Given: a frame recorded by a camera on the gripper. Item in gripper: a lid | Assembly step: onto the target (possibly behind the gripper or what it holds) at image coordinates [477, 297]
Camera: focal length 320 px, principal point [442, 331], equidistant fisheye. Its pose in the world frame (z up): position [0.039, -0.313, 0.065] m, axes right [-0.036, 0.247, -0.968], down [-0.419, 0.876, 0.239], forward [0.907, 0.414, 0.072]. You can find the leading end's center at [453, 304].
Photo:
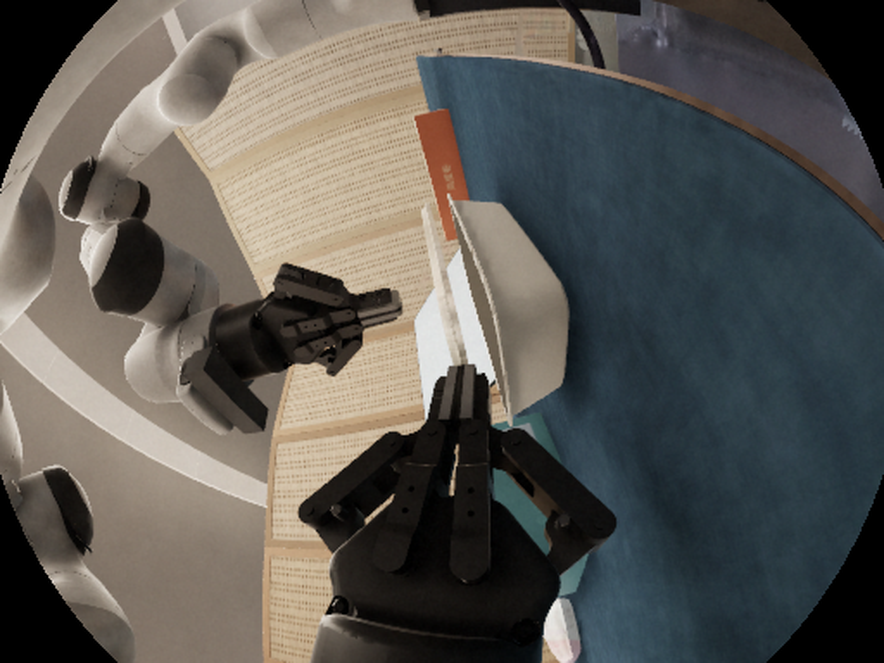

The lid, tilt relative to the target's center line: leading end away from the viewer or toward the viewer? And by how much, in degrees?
away, 1°
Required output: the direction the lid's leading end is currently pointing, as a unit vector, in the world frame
[0.02, 0.02, -1.00]
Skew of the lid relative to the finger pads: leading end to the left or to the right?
right
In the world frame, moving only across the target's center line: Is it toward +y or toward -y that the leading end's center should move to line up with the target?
-y
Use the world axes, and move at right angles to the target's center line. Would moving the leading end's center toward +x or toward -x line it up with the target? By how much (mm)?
Hard to tell from this view: somewhere between 11 mm -x and 5 mm +x. I'd look again from closer, or from another side.
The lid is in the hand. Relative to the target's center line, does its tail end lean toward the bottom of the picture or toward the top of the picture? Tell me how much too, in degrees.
up, 1°
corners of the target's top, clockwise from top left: [444, 185], [495, 309], [512, 441], [469, 293]
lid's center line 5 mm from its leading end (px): [447, 305]
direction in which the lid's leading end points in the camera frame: [0.97, -0.23, -0.05]
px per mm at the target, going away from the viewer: 0.1
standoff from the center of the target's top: 19 mm
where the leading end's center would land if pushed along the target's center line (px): [476, 298]
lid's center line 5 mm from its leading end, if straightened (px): [447, 305]
